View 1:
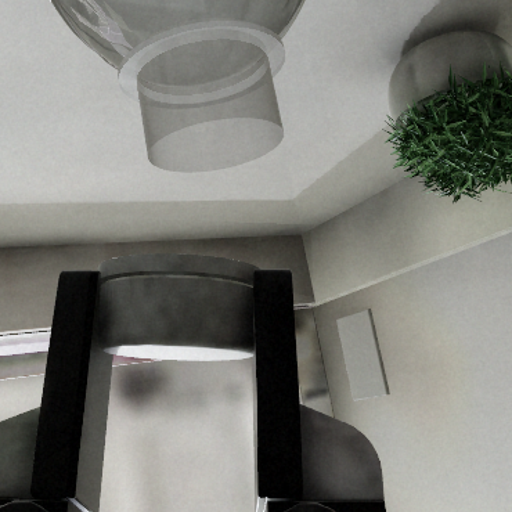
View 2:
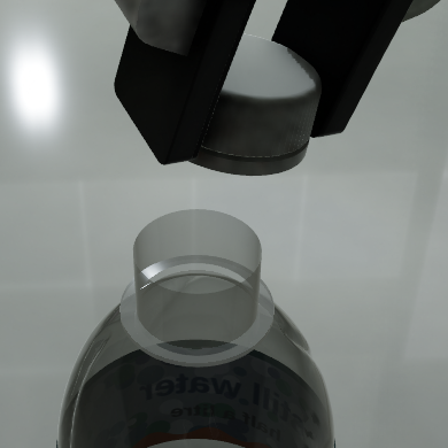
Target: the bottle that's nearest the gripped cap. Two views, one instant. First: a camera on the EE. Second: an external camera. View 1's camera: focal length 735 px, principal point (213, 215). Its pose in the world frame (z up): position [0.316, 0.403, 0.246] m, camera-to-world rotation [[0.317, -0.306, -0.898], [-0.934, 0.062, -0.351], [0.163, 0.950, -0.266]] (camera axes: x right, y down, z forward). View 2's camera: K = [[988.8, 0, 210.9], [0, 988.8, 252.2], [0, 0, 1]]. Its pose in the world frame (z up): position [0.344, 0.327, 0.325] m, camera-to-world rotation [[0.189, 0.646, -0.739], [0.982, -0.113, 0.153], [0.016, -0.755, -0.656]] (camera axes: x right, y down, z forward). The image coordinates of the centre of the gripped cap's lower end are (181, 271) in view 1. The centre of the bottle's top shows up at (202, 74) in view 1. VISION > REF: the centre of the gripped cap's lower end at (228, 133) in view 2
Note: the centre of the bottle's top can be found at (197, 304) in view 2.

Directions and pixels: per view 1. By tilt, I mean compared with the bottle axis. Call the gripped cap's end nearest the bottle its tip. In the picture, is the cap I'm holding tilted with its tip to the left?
No
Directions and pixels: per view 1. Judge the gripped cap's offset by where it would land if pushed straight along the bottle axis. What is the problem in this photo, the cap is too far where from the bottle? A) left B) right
A
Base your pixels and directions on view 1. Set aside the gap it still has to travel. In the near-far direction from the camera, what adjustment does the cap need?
Move it nearer the camera.
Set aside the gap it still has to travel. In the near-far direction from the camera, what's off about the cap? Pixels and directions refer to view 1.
It's too far from the camera.
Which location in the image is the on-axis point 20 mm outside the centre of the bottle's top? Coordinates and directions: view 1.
(220, 172)
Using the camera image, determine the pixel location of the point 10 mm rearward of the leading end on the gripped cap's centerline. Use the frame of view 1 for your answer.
(179, 326)
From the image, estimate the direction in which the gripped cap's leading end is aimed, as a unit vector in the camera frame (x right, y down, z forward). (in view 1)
[0.03, -0.96, 0.27]
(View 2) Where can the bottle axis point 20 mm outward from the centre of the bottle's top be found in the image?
(197, 229)
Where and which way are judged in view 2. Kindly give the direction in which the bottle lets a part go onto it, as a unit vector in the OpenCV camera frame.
[-0.02, 0.75, 0.66]
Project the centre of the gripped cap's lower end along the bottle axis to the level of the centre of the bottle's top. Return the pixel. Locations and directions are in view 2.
(224, 272)
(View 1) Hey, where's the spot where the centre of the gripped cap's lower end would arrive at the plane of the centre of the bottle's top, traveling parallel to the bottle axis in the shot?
(153, 95)
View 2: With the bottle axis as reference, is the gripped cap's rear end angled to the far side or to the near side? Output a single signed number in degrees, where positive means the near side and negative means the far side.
-6
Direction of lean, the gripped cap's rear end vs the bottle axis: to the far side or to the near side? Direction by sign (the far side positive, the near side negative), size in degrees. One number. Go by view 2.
6
